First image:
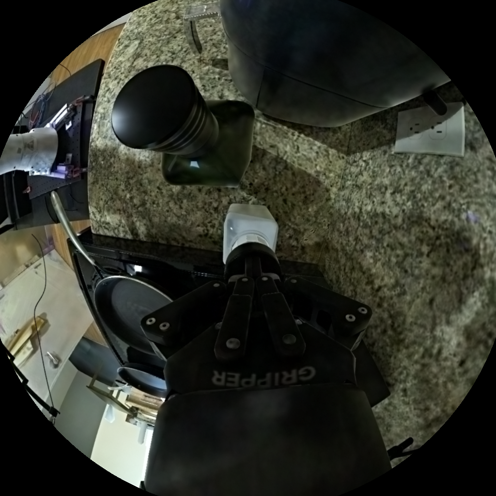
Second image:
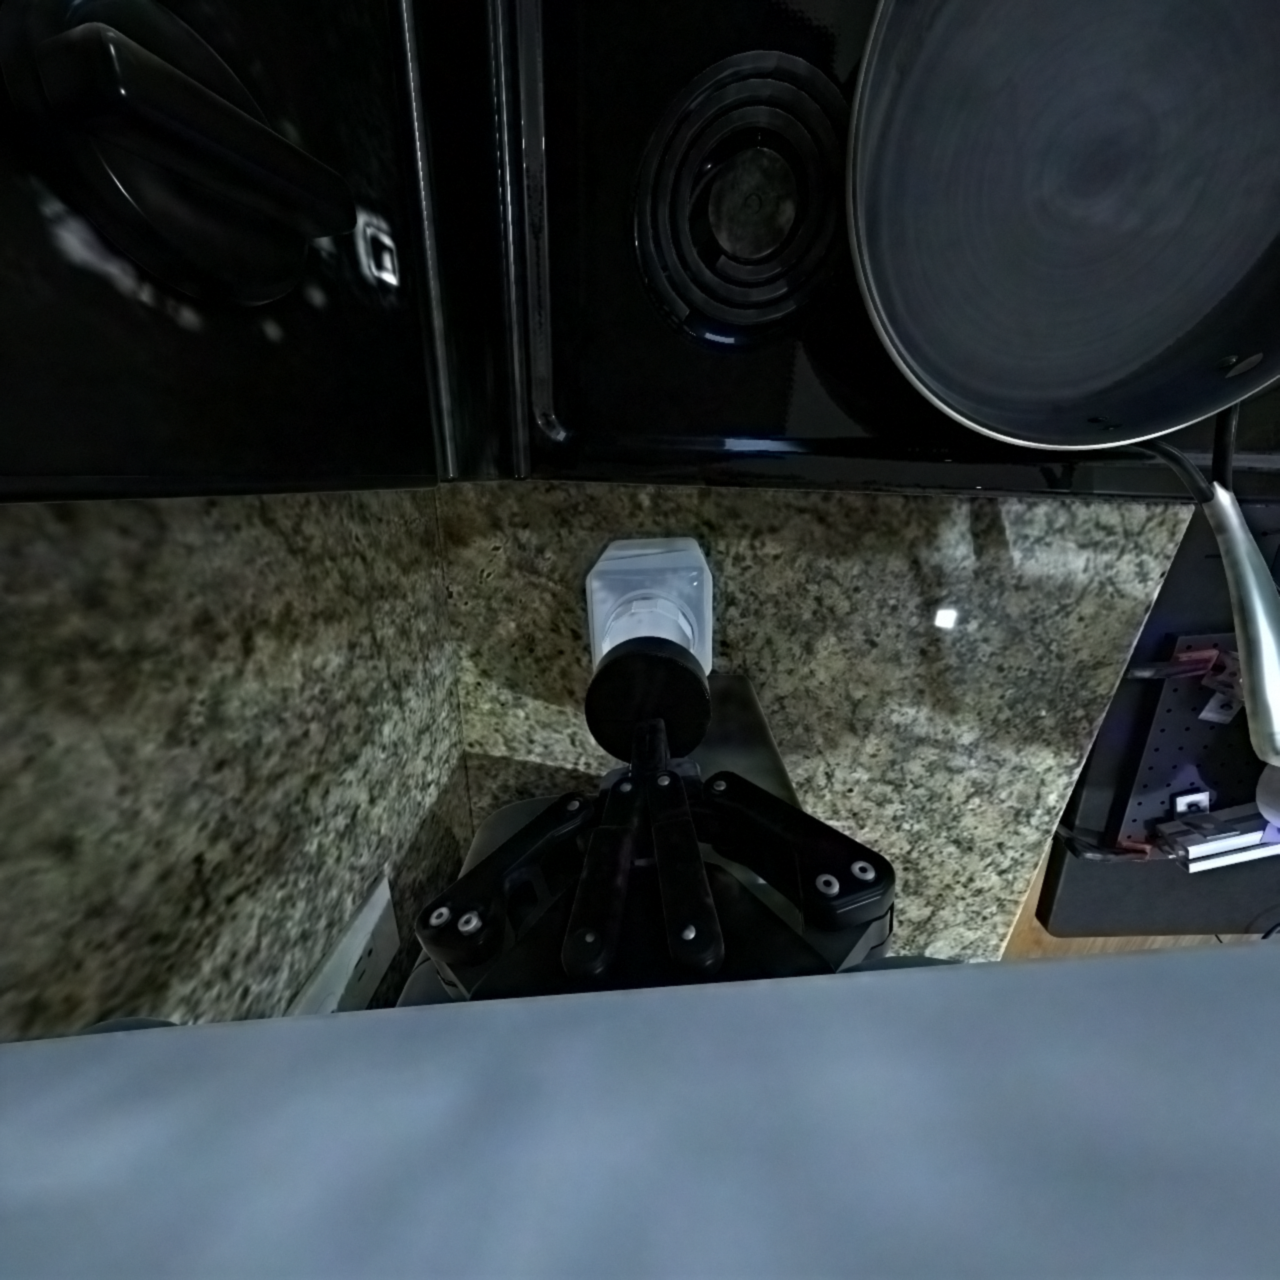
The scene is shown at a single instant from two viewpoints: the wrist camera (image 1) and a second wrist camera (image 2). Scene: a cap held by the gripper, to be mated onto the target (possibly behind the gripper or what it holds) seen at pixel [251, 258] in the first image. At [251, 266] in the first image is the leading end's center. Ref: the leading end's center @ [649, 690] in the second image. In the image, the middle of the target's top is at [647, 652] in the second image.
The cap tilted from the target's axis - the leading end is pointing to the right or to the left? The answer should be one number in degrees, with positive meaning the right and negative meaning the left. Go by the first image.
-0.9
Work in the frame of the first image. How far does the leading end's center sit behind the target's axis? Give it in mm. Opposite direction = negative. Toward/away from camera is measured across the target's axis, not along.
-7.5
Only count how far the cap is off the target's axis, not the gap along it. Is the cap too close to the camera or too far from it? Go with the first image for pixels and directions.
Too close
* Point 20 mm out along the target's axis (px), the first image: [252, 267]
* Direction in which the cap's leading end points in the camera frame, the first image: [-0.05, -0.42, 0.91]
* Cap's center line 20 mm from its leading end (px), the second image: [647, 711]
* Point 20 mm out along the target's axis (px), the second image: [646, 667]
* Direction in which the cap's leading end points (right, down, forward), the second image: [0.07, -0.34, 0.94]
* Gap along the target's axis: 31.0 mm
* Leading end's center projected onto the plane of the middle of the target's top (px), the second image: [651, 664]
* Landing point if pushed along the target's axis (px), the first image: [250, 253]
